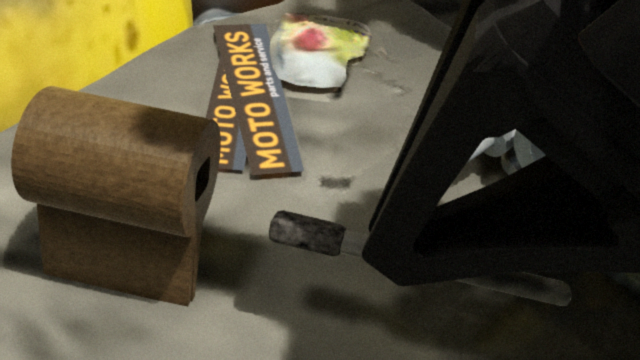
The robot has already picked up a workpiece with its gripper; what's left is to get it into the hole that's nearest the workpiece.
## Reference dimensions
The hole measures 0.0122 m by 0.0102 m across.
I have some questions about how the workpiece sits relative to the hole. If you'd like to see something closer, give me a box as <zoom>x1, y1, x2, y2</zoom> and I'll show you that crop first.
<zoom>140, 60, 440, 360</zoom>
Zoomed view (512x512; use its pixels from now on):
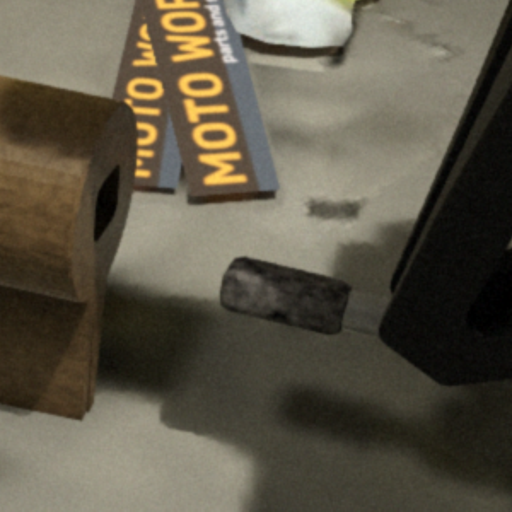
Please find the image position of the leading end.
(224, 280)
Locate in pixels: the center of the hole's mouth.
(107, 202)
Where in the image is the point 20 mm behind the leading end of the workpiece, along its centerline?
(348, 309)
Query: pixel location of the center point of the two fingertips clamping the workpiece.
(416, 333)
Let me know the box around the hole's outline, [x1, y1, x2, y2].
[93, 165, 119, 241]
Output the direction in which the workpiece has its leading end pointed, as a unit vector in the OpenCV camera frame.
[-0.97, -0.22, 0.09]
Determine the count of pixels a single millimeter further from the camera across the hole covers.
1.5
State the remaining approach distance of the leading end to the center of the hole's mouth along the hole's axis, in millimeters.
21.8 mm
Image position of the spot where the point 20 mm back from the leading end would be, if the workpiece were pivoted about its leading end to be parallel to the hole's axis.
(348, 308)
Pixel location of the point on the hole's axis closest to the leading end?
(237, 231)
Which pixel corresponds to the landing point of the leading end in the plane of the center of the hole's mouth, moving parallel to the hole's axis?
(91, 250)
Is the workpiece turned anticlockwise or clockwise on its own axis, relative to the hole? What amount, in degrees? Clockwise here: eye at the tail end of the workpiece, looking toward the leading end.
clockwise, 9°
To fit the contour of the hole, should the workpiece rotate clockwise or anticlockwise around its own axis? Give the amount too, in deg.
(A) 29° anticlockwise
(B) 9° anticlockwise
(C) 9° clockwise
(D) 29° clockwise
B
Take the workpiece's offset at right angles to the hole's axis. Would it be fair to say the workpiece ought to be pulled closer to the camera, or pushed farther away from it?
pushed
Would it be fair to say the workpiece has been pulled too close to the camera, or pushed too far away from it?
pulled
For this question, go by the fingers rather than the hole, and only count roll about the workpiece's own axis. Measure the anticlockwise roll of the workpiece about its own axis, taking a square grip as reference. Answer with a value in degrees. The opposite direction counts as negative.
-19
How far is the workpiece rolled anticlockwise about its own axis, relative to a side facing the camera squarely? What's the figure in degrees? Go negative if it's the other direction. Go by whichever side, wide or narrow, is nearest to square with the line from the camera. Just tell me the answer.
24
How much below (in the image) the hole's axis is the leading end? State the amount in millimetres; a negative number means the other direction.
8.0
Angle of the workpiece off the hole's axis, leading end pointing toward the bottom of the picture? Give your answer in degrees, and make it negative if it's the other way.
-1
